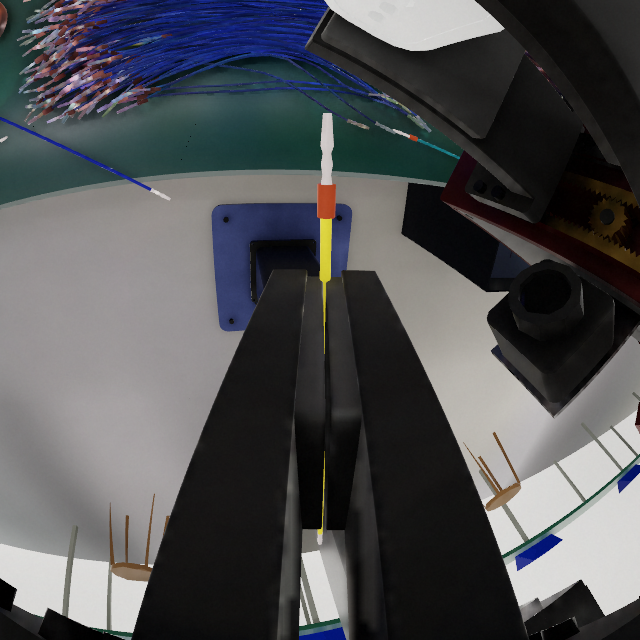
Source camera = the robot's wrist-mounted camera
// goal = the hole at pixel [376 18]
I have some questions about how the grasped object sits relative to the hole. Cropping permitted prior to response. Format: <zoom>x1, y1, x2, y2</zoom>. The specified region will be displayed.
<zoom>160, 0, 480, 320</zoom>
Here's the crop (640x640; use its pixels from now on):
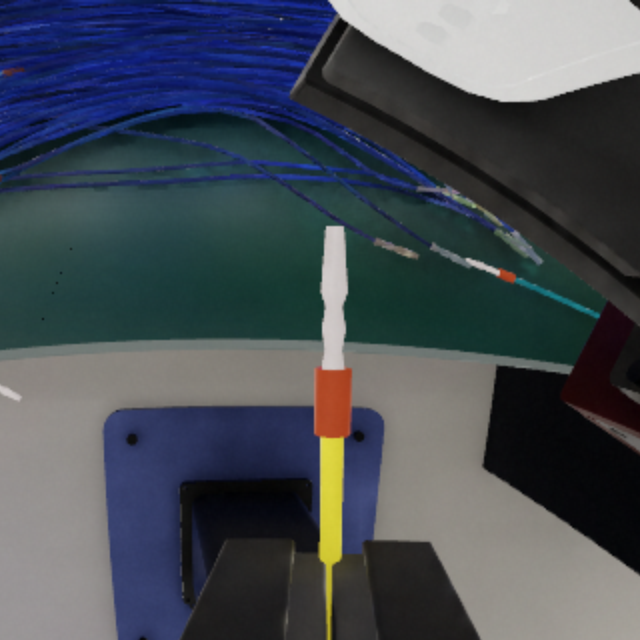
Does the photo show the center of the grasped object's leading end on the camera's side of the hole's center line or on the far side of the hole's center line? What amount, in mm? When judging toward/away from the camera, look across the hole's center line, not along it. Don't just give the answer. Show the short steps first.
Leading end at (334, 226), hole at (432, 36)
Gap along the axis ≈ 16.2 mm
Pushed straight in, it lands at (421, 71)
Its miss has a component of 36.7 px away from the camera
Scale that way ≈ 5.33 px/mm
Offset = 36.7 / 5.33 = 6.9 mm
So: 6.9 mm to the far side
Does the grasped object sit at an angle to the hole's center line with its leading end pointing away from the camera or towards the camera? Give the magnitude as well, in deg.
5° towards
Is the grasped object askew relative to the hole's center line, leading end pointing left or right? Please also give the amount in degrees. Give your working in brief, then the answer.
Leading end at (334, 226)
30 mm back along its center line: (330, 565)
If it were straight, that would be at (184, 547)
The difference has a component of 143.4 px right
At about 11.11 px/mm, that's 143.4 / 11.11 = 12.9 mm
Its rear end leans asin(12.9 / 30) = 25° that way, so its leading end points left
So: 25° left
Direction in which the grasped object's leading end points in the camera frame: [0.01, -0.86, -0.51]
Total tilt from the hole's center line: 26°
